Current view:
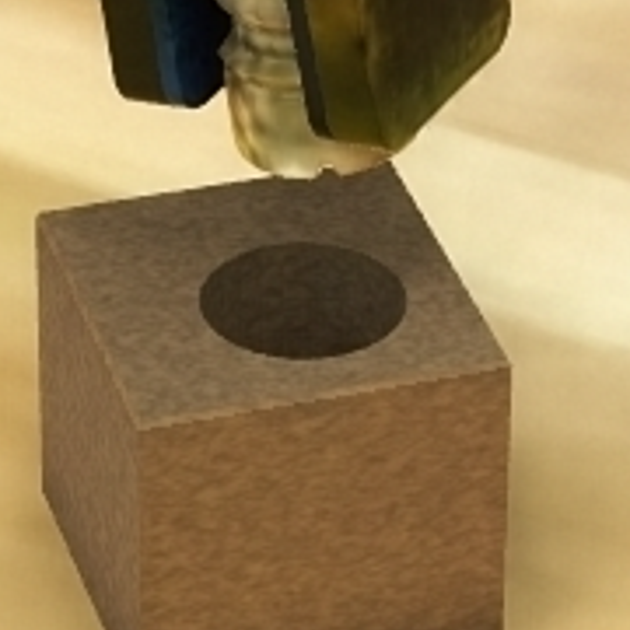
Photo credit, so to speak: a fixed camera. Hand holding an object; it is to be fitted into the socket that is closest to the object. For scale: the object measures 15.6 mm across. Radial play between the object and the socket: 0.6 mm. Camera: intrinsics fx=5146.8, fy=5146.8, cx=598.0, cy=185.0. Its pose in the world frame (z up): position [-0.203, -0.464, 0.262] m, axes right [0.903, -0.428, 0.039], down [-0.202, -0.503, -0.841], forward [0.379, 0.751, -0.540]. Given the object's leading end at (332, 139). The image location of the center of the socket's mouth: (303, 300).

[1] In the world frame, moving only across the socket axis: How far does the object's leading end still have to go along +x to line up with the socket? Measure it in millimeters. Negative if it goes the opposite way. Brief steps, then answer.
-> Move right ≈ -2.2 mm, along [0.92, -0.39, 0.00]
Move to the far side ≈ -4.6 mm, along [0.39, 0.92, 0.00]
x: -2.2 × 0.92 + -4.6 × 0.39 = -3.8 mm
Answer: -3.8
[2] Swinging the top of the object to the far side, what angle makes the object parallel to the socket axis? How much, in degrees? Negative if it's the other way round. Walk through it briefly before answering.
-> If it were straight, the object would be seen about 58° from end-on
It's seen about 61° from end-on
Its top leans 61 - 58 = 3° to the far side, so its bottom points to the near side
Answer: -3
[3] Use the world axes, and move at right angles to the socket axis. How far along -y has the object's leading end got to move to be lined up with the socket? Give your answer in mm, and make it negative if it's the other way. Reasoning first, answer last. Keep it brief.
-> Move right ≈ -2.2 mm, along [0.92, -0.39, 0.00]
Move to the far side ≈ -4.6 mm, along [0.39, 0.92, 0.00]
y: -2.2 × -0.39 + -4.6 × 0.92 = -3.4 mm
Answer: +3.4
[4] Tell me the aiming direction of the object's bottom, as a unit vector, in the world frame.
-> [0.12, -0.11, -0.99]
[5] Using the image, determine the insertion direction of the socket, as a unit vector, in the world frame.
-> [0.00, 0.00, -1.00]
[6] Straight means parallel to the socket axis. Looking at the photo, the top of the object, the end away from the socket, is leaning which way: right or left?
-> left
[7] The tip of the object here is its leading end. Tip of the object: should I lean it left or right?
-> Left.
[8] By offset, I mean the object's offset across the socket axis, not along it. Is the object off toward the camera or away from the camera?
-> away from the camera
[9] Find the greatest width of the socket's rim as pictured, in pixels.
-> 208 px
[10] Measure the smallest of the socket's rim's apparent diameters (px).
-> 116 px
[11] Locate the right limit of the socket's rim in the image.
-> (407, 301)
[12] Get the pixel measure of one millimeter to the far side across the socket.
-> 6.9
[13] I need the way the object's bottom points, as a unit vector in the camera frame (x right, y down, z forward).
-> [0.12, 0.86, 0.50]
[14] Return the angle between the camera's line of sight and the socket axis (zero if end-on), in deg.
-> 56°
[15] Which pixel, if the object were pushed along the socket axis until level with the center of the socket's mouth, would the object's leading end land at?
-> (330, 268)
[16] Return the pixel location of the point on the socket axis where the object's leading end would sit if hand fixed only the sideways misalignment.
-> (304, 170)
